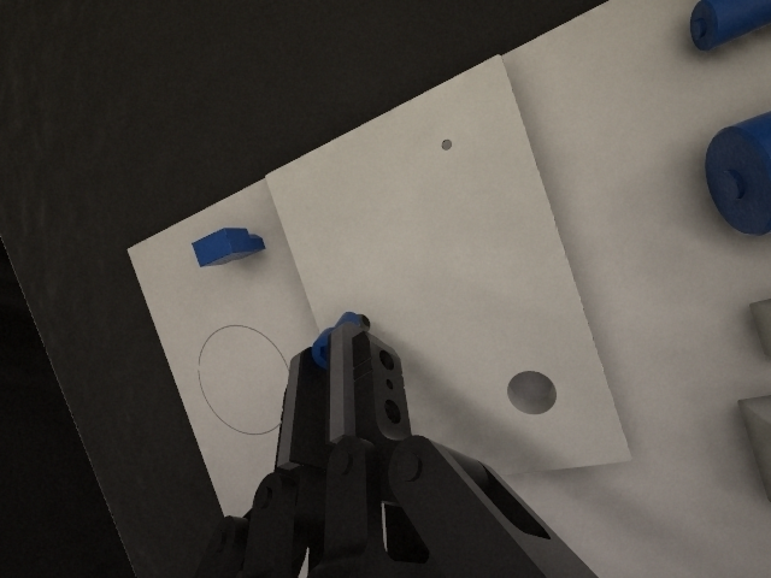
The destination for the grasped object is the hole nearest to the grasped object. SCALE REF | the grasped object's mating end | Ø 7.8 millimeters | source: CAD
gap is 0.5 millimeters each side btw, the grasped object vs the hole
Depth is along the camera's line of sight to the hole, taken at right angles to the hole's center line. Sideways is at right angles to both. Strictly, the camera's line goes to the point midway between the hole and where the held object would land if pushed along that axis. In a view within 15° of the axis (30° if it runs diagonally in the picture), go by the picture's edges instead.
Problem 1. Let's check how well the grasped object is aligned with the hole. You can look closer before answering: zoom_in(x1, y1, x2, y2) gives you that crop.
zoom_in(300, 250, 430, 380)
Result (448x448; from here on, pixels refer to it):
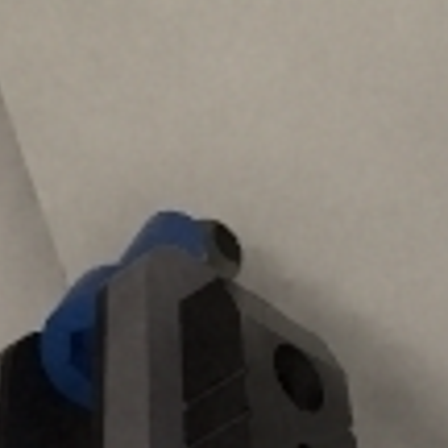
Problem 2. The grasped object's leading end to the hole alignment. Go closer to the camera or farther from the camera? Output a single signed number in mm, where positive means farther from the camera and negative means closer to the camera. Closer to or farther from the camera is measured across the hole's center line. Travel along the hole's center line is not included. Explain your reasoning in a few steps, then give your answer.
Leading end at [174, 240], hole at [207, 255]
Gap along the axis ≈ 12.3 mm
Pushed straight in, it lands at [216, 218]
Its miss has a component of 26.0 px closer to the camera
Scale that way ≈ 7.33 px/mm
Offset = 26.0 / 7.33 = 3.5 mm
=> +3.5
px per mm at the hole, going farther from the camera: 7.3
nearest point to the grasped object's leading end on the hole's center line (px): [165, 280]
